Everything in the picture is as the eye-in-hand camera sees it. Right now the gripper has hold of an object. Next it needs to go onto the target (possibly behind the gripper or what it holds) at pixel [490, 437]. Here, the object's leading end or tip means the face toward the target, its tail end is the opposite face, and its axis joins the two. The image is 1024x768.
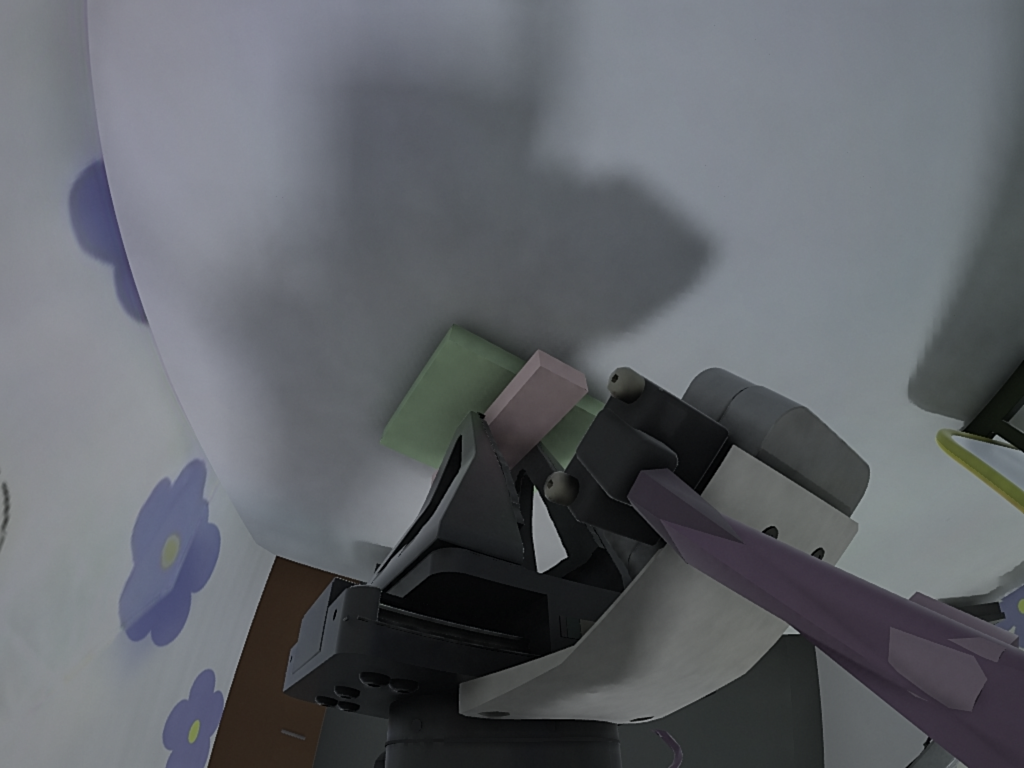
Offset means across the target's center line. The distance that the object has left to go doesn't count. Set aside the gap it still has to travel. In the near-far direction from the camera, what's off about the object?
It's too near the camera.
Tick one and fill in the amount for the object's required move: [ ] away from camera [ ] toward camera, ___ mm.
Away from camera, 18 mm
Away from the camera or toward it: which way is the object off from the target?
toward
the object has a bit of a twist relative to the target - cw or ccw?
cw
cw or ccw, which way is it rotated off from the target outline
cw
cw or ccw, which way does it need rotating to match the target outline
ccw
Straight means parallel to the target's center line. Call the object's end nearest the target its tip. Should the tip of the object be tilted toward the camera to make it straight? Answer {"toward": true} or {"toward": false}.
{"toward": true}
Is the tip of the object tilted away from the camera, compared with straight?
Yes
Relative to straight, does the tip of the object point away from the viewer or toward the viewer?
away
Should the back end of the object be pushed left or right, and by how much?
Left, 7°
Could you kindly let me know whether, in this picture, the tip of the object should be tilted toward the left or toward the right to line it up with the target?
The tip should be tilted toward the right.
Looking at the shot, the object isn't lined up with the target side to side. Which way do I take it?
Left
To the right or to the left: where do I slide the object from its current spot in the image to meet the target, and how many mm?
To the left, 3 mm
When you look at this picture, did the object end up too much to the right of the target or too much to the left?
right
